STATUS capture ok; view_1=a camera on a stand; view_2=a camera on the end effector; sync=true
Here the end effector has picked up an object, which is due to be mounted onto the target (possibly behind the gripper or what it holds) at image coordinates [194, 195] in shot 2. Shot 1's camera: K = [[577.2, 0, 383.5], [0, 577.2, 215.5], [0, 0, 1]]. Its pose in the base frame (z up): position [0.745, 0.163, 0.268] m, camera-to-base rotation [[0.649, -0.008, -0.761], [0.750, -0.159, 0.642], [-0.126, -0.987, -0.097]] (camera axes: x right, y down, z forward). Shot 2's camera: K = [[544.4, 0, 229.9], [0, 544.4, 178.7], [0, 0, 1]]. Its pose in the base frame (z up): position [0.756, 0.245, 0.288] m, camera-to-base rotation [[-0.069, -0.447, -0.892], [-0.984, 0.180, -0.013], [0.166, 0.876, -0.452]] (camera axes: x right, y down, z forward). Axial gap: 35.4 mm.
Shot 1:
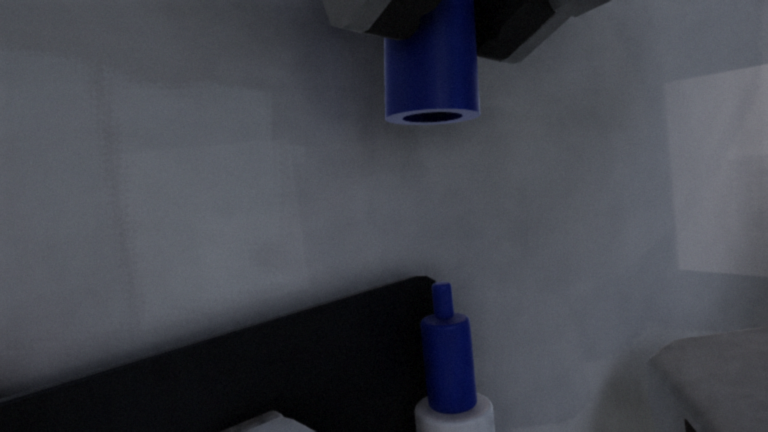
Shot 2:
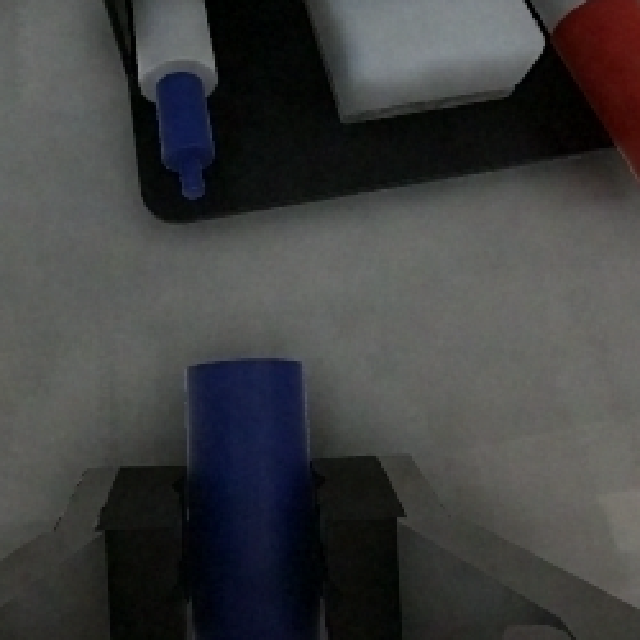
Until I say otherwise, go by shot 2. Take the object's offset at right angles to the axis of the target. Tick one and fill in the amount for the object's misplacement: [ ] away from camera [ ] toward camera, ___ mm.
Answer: Toward camera, 8 mm

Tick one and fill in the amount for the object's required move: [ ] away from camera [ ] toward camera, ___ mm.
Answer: Away from camera, 8 mm

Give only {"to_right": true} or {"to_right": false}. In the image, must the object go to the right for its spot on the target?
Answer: {"to_right": false}

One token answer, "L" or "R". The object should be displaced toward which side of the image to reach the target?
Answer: L

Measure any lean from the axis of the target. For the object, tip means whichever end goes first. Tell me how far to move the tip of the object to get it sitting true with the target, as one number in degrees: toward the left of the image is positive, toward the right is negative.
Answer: 7°

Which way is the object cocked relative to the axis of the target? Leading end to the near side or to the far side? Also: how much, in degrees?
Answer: Near side, 1°

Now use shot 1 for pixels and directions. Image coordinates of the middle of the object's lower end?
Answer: [432, 117]

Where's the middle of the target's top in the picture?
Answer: [441, 282]

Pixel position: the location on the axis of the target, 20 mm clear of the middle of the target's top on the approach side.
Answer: [430, 192]

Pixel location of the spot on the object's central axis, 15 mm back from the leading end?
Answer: [429, 42]

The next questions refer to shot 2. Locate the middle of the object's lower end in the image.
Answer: [244, 367]

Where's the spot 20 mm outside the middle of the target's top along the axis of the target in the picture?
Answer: [208, 291]

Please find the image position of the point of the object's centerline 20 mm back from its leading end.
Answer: [251, 512]

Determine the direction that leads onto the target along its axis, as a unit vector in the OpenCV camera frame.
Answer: [-0.17, -0.88, 0.45]

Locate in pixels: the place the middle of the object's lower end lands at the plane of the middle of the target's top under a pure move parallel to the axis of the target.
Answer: [211, 175]

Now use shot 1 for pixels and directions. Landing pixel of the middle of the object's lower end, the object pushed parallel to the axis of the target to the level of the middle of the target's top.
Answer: [452, 290]
